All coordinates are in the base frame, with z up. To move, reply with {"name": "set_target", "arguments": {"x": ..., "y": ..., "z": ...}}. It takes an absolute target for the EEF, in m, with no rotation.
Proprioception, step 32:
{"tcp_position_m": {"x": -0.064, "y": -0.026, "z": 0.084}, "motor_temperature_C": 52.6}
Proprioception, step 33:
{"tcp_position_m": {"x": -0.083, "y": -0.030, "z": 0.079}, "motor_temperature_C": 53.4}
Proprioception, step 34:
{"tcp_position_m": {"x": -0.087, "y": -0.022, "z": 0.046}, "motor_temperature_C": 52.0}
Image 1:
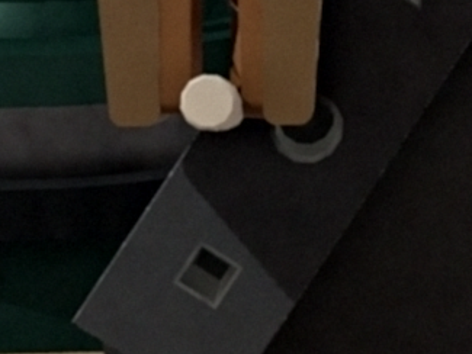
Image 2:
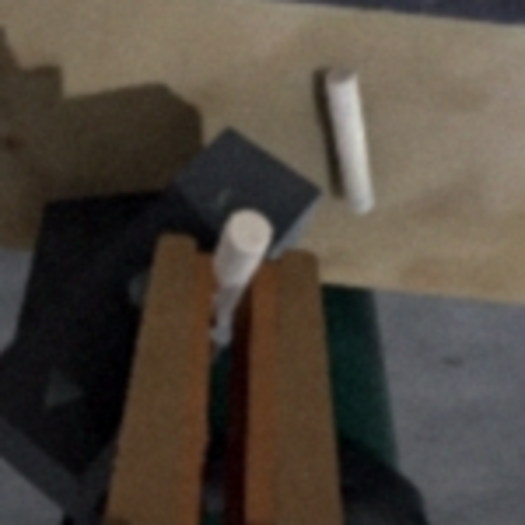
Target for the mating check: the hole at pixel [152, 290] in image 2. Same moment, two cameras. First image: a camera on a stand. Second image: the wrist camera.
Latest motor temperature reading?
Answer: 52.0 C
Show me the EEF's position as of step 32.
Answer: {"x": -0.064, "y": -0.026, "z": 0.084}
